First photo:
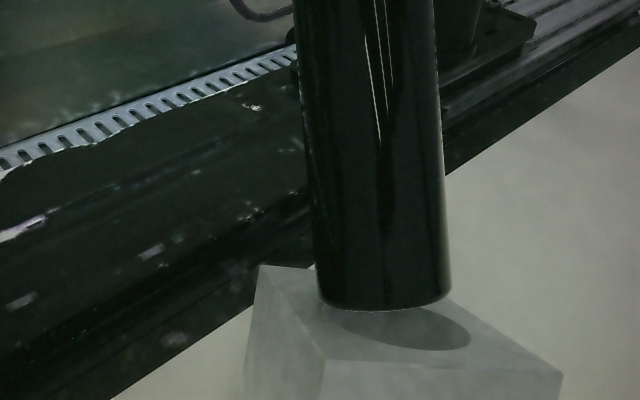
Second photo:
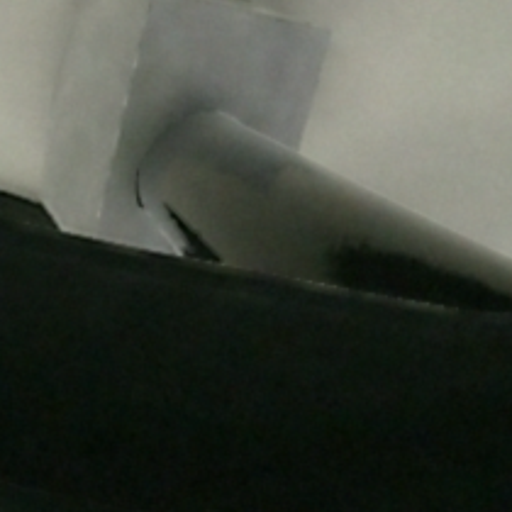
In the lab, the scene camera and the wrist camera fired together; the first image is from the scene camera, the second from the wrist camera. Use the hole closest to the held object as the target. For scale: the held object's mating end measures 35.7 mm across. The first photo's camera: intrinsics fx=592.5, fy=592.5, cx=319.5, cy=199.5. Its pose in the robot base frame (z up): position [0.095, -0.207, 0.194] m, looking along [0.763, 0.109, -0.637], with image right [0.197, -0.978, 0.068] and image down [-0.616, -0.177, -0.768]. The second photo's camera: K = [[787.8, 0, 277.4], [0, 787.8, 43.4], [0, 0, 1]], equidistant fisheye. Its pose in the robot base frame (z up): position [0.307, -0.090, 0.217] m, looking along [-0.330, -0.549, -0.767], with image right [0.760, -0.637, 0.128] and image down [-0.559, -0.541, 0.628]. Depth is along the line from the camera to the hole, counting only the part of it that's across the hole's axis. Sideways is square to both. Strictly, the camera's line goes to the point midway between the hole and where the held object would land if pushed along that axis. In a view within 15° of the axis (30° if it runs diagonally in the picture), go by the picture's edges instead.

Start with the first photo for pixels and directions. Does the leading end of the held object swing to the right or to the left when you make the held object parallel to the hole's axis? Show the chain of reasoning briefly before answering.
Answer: Leading end at (384, 295)
50 mm back along its center line: (369, 105)
If it were straight, that would be at (419, 107)
The difference has a component of 49.1 px to the left
At about 3.91 px/mm, that's 49.1 / 3.91 = 12.6 mm
Its rear end leans asin(12.6 / 50) = 15° that way, so its leading end points to the right
So: Left

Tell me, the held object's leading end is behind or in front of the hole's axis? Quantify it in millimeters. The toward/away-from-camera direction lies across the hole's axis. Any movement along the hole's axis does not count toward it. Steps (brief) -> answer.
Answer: The first photo: leading end at (384, 295), hole at (395, 320)
The second photo: leading end at (201, 176), hole at (201, 177)
Let g be the gap along the axis, d the offset away from the first photo's camera, and s the offset to the right in the first photo
s ≈ -4.0 mm
In the first photo it looks 5.7 mm out along the axis: 0.96 g + 0.28 d = 5.7
In the second photo it looks -0.4 mm across the axis (down is positive): -1.0 d - 0.05 s = -0.4
Solving: g = 5.8 mm, d = 0.6 mm
So: 0.6 mm behind
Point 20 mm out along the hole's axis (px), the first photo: (409, 247)
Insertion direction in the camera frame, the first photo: [-0.17, 0.98, 0.11]
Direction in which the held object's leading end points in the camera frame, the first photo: [0.08, 0.99, 0.07]
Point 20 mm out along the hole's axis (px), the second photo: (235, 205)
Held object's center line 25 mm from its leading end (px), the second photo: (229, 199)
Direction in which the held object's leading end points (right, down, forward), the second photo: [-0.35, -0.07, 0.93]
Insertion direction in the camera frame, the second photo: [-0.53, -0.22, 0.82]
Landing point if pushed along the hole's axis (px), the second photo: (192, 168)
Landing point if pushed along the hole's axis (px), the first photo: (380, 316)

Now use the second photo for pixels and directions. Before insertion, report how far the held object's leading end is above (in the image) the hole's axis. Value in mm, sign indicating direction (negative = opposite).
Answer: +0.4

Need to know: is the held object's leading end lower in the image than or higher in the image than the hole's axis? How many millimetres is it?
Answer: 0.4 mm higher
